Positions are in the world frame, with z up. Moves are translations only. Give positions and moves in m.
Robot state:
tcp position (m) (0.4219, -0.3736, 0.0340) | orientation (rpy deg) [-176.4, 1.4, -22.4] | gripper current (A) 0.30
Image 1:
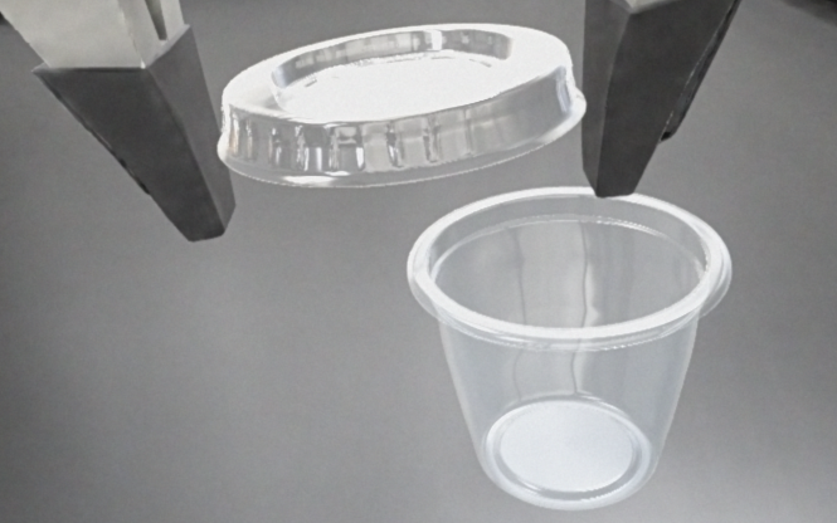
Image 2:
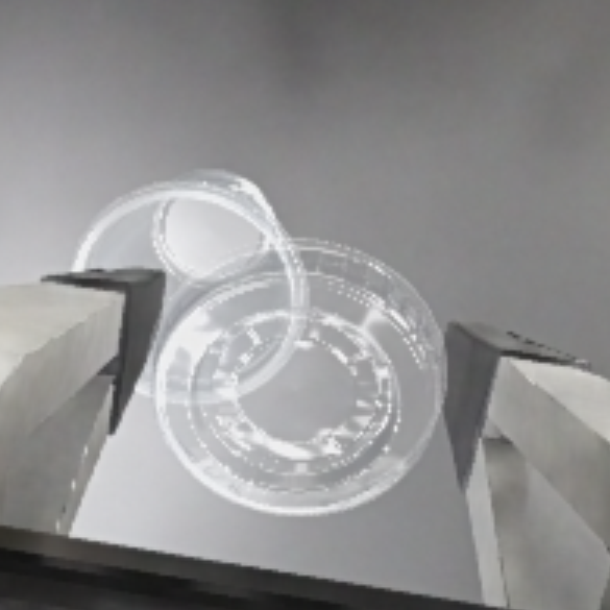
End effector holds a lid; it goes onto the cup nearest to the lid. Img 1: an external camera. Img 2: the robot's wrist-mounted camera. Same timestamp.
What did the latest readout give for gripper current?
0.30 A

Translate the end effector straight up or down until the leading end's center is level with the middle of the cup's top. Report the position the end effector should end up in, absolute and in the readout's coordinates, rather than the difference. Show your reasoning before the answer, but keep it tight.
Now at (0.4219, -0.3736, 0.0340)
Move by (0.0000, 0.0000, -0.0222)
x: 0.4219 + 0.0000 = 0.4219
y: -0.3736 + 0.0000 = -0.3736
z: 0.0340 - 0.0222 = 0.0118
=> (0.4219, -0.3736, 0.0118)

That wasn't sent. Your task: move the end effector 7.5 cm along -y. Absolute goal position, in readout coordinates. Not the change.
(0.4219, -0.4486, 0.0340)
